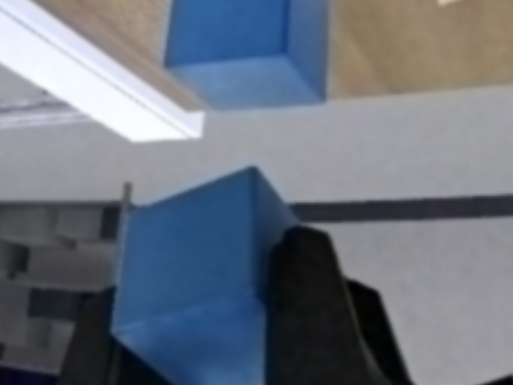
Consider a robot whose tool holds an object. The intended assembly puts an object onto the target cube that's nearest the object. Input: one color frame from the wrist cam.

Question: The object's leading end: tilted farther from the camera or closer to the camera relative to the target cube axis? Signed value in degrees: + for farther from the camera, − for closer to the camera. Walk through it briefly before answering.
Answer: If it were straight, the object would be seen about 79° from end-on
It's seen about 50° from end-on
Its rear end leans 79 - 50 = 29° closer to the camera, so its leading end points farther from the camera
So: +29
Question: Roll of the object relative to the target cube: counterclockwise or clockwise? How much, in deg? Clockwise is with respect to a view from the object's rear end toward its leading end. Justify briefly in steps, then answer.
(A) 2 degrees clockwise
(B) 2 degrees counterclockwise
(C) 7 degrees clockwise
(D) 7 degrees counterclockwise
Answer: Across its leading end, its midline runs from (163,253) to (292,208)
Matched to the target cube, that would run from (159,249) to (296,214)
So it's rolled about 7° counterclockwise
So: D
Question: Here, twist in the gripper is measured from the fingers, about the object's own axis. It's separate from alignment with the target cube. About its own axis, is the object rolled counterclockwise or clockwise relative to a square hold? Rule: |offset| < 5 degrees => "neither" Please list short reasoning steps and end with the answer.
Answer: Across its leading end, its midline runs from (163,253) to (292,208)
Square in the fingers, that would run from (165,255) to (290,206)
So it's rolled about 3° clockwise
So: neither
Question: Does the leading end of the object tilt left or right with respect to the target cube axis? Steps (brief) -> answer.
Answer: Leading end at (226,232)
20 mm back along its center line: (224,315)
If it were straight, that would be at (215,330)
The difference has a component of 7.0 px right
At about 5.22 px/mm, that's 7.0 / 5.22 = 1.3 mm
Its rear end leans asin(1.3 / 20) = 4° that way, so its leading end points left
So: left
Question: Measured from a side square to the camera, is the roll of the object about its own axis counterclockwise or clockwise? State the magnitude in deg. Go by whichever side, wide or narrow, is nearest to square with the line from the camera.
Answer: counterclockwise, 30 degrees
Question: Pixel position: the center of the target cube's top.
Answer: (247,87)
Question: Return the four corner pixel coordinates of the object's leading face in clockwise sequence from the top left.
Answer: (122,211), (256,160), (323,250), (200,291)
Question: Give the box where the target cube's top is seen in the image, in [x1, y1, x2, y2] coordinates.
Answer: [160, 54, 328, 113]
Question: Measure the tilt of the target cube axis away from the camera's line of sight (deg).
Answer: 69 degrees
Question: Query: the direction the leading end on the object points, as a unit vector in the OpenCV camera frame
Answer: [0.08, -0.65, 0.76]
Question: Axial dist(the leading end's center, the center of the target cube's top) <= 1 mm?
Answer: no
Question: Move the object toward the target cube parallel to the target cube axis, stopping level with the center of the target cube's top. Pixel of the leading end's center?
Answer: (239,79)
